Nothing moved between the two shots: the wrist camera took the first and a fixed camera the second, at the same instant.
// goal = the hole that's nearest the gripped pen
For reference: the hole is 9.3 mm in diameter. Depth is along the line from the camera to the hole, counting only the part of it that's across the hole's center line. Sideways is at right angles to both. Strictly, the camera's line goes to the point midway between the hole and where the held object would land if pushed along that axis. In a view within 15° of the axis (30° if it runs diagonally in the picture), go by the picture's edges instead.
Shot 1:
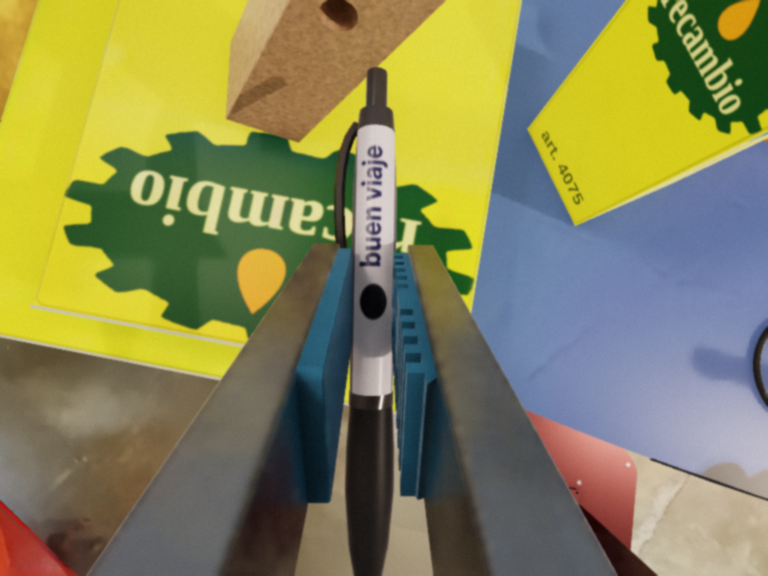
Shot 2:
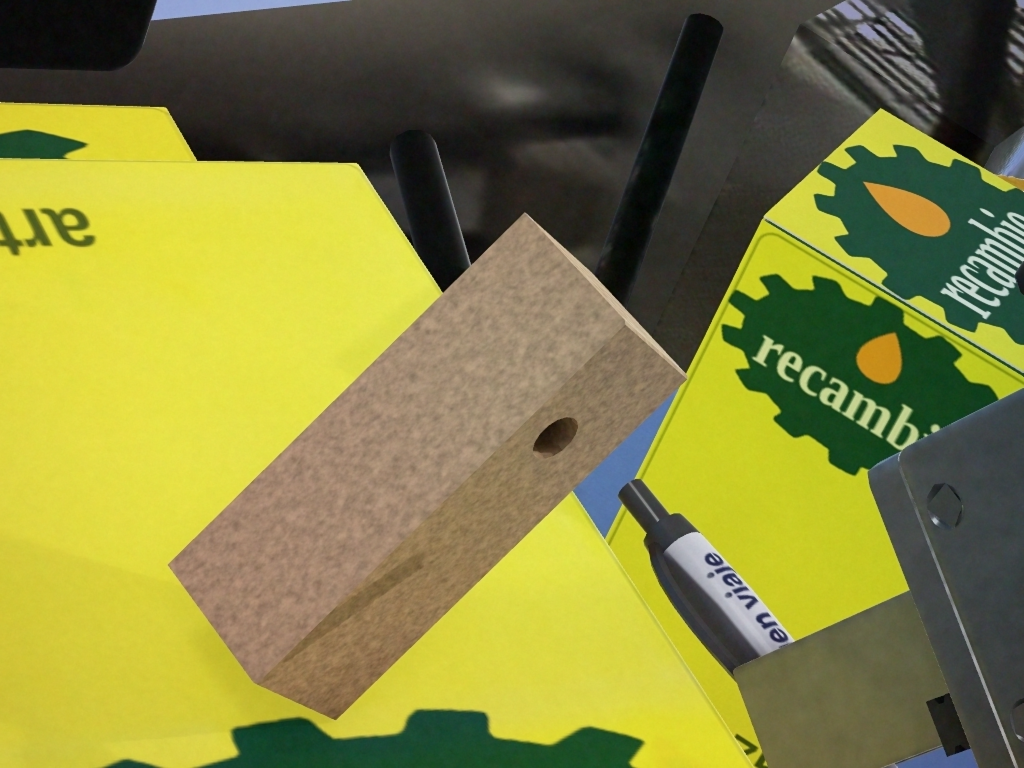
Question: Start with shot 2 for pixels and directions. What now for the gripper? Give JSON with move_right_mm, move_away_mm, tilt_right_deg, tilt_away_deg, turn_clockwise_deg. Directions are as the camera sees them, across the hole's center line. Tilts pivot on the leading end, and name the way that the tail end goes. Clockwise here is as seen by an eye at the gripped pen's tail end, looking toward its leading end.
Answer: {"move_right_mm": -3.8, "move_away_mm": -9.3, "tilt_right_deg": 2, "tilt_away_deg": -2, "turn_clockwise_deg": 0}
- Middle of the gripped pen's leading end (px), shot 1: [377, 73]
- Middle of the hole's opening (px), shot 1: [338, 16]
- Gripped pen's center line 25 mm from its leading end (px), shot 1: [375, 174]
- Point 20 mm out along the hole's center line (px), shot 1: [335, 94]
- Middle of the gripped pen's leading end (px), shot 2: [630, 489]
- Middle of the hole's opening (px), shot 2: [555, 438]
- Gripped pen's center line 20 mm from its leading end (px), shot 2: [697, 572]
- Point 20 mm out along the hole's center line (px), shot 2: [623, 515]
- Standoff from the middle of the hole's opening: 12 mm
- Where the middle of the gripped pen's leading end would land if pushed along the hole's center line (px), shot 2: [589, 443]
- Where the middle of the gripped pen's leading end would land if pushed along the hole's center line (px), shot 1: [378, 28]

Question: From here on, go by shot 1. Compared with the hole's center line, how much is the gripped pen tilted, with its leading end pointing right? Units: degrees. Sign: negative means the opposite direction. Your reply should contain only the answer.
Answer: -1

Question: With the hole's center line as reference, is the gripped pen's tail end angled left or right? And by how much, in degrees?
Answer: 1° right

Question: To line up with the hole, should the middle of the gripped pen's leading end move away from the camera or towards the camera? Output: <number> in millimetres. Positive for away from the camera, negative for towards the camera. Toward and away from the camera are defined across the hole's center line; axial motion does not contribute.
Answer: -2

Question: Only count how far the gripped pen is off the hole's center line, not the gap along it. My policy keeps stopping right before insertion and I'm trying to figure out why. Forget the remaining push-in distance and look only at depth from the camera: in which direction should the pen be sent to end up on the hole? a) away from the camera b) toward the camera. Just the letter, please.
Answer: b
